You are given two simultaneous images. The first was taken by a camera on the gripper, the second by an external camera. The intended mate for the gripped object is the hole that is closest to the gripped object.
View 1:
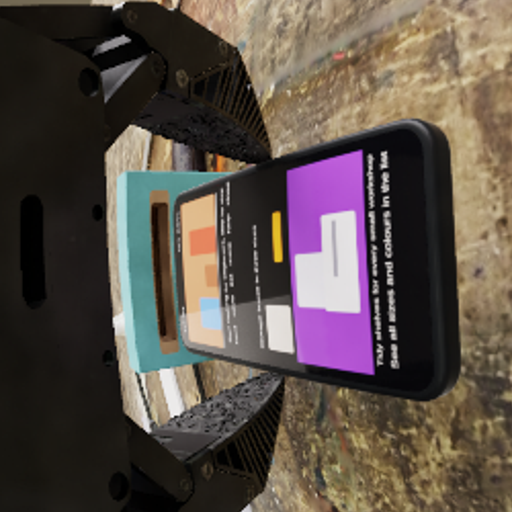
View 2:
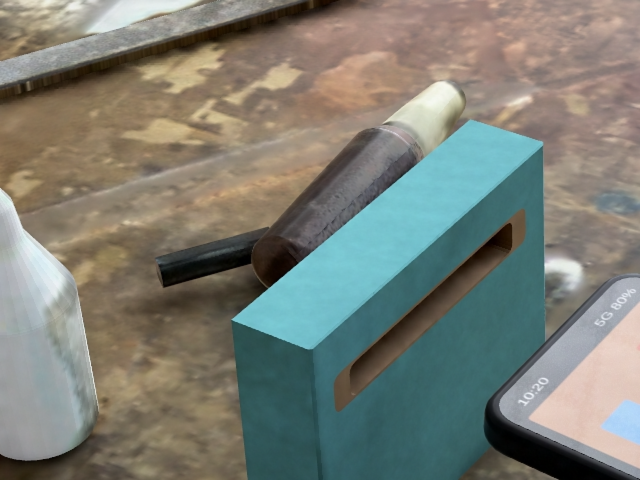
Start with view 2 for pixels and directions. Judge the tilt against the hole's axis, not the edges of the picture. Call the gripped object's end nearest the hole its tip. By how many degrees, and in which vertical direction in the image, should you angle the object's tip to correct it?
3° down
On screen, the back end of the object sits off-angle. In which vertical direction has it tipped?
Down
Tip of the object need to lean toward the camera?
No
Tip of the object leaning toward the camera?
Yes
